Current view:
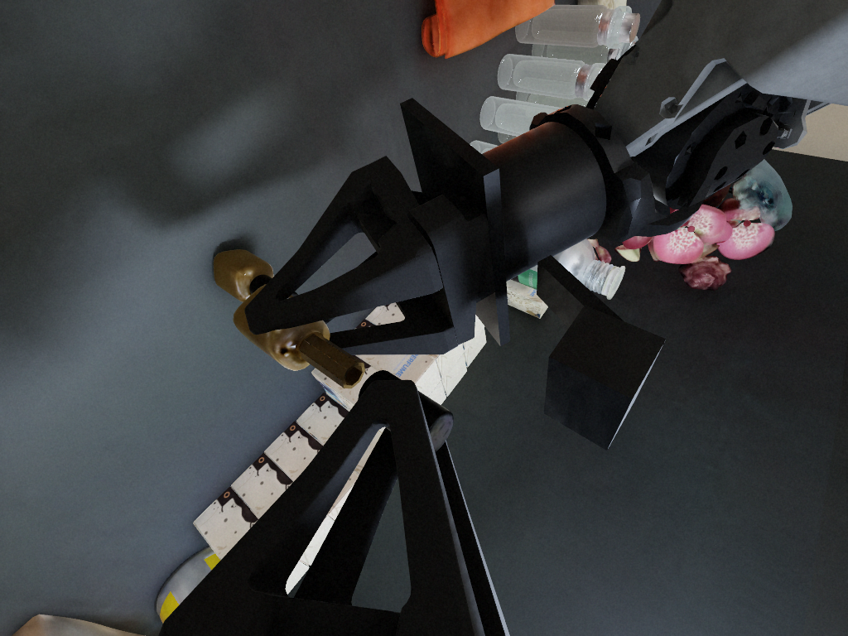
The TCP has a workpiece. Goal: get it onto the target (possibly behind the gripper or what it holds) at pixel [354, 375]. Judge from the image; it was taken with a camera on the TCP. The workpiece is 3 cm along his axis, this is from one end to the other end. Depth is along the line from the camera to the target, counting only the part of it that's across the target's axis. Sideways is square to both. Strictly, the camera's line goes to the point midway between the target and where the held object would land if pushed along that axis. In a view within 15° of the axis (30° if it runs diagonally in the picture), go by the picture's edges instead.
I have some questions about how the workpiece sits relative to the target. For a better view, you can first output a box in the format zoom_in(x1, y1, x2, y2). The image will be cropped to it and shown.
zoom_in(280, 300, 470, 490)
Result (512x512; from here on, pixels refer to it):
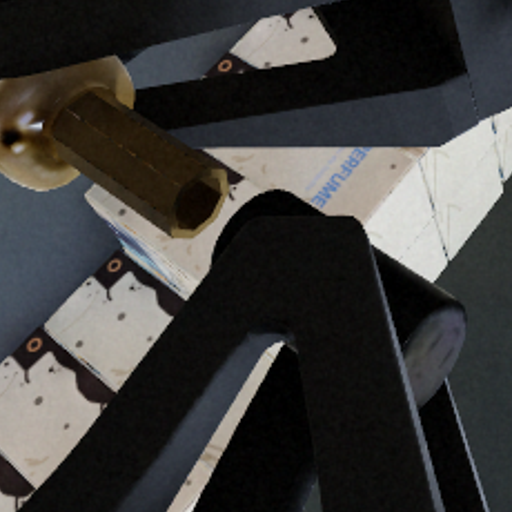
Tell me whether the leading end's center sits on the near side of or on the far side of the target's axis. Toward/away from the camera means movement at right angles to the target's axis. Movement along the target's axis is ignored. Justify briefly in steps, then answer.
Leading end at (252, 241), target at (199, 204)
Gap along the axis ≈ 14.6 mm
Pushed straight on, it lands at (176, 188)
Its miss has a component of 27.6 px to the near side
Scale that way ≈ 4.09 px/mm
Offset = 27.6 / 4.09 = 6.7 mm
Answer: near side
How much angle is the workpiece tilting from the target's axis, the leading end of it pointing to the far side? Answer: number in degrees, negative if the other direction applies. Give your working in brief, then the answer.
If it were straight, the workpiece would be seen about 60° from end-on
It's seen about 56° from end-on
Its rear end leans 60 - 56 = 4° to the near side, so its leading end points to the far side
Answer: 4
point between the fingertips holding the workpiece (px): (337, 257)
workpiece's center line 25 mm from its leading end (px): (398, 342)
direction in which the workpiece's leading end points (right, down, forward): [-0.75, -0.38, 0.54]
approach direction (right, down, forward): [-0.77, -0.40, 0.49]
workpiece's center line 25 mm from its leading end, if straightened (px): (403, 344)
